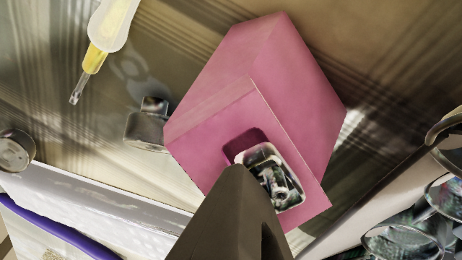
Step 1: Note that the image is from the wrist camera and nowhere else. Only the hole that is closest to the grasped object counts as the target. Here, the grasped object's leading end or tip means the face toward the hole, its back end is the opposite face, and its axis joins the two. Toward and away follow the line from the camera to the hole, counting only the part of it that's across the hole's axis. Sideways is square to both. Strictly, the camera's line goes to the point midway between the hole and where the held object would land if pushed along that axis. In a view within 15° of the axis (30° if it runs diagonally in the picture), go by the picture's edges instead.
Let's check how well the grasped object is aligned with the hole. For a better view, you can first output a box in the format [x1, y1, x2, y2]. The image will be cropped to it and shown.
[190, 80, 330, 220]
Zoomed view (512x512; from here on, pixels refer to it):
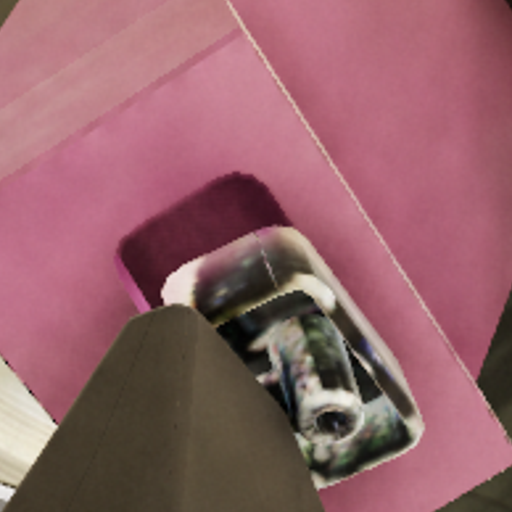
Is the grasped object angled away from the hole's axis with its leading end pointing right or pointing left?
right
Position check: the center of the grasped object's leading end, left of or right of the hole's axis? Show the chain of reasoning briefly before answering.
Leading end at [282, 325], hole at [241, 307]
Gap along the axis ≈ 4.1 mm
Pushed straight in, it lands at [270, 297]
Its miss has a component of 30.3 px right
Scale that way ≈ 13.87 px/mm
Offset = 30.3 / 13.87 = 2.2 mm
Answer: right
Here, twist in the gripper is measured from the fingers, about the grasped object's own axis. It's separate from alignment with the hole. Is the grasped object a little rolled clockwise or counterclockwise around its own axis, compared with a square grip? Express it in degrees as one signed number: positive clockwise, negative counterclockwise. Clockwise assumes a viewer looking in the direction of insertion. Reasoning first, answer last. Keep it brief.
Across its leading end, its midline runs from [213, 360] to [352, 290]
Square in the fingers, that would run from [213, 360] to [352, 290]
So it's rolled about 0°
Answer: 0
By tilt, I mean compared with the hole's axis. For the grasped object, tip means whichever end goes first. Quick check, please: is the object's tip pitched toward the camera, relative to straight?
Yes
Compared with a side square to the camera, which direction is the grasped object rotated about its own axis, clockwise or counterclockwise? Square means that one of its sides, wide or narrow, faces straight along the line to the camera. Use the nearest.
counterclockwise
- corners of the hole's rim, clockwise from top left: [92, 254], [246, 156], [382, 356], [236, 446]
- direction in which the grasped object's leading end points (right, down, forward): [-0.10, -0.60, 0.80]
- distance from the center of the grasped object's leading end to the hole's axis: 2.2 mm
